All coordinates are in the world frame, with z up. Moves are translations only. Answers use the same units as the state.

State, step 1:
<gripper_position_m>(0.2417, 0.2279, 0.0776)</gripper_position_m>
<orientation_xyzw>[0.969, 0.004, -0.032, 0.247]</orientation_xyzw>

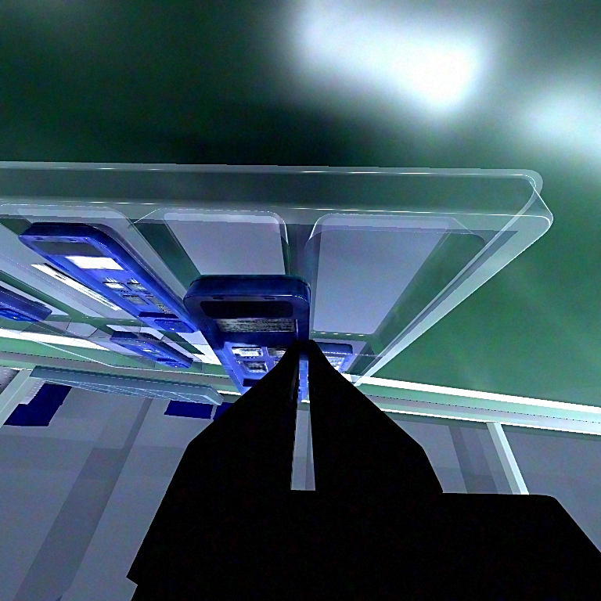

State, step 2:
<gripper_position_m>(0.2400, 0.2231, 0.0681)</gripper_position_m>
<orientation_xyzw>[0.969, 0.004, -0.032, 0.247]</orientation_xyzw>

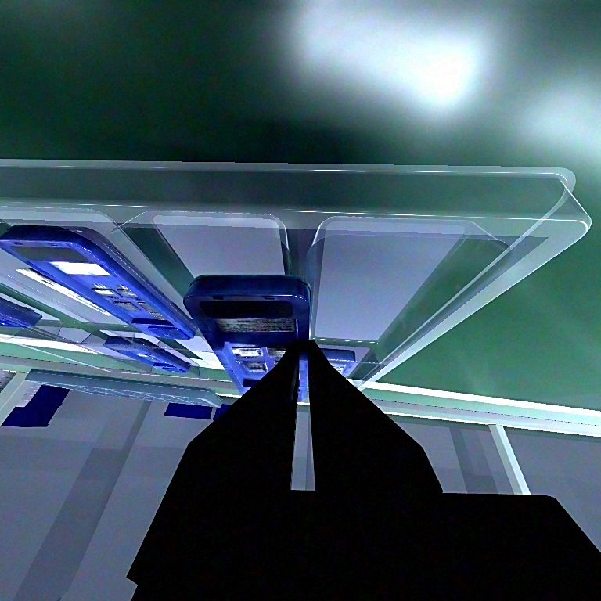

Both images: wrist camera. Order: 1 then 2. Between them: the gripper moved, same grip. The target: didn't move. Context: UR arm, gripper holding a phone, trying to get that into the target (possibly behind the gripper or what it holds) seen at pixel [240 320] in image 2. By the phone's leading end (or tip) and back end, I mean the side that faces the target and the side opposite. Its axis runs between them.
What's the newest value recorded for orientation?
[0.969, 0.004, -0.032, 0.247]

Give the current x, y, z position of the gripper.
(0.2400, 0.2231, 0.0681)
